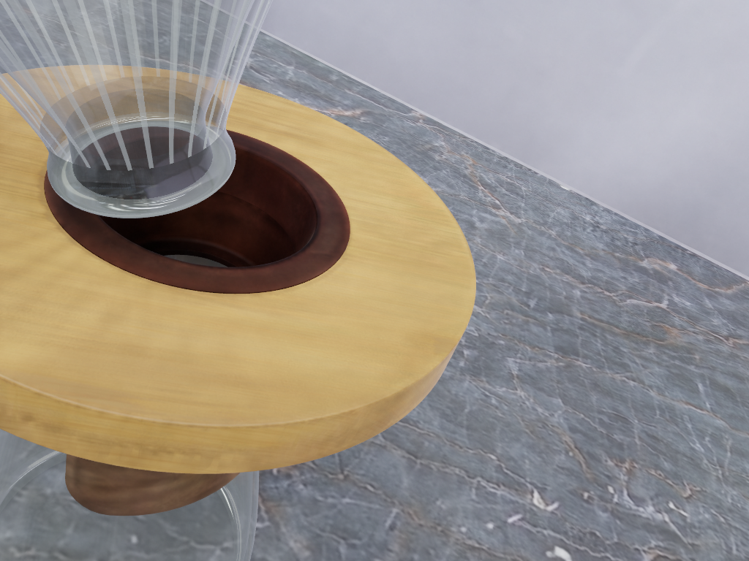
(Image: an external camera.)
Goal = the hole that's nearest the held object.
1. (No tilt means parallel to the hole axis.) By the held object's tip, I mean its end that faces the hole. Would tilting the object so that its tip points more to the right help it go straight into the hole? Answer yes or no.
no

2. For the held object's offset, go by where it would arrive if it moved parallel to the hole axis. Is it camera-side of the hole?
Yes.

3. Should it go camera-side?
No.

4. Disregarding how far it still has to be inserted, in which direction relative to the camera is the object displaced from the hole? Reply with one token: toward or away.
toward

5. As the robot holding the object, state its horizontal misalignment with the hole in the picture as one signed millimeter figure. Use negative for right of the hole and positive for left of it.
+12.6 mm

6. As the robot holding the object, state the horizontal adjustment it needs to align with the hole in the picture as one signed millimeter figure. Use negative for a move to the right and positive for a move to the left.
-12.6 mm

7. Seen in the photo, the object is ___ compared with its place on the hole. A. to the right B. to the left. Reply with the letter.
B

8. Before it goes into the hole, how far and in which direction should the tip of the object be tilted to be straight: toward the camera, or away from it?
4.7° toward the camera

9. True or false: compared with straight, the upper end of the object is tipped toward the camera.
True

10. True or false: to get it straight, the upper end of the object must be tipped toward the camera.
False
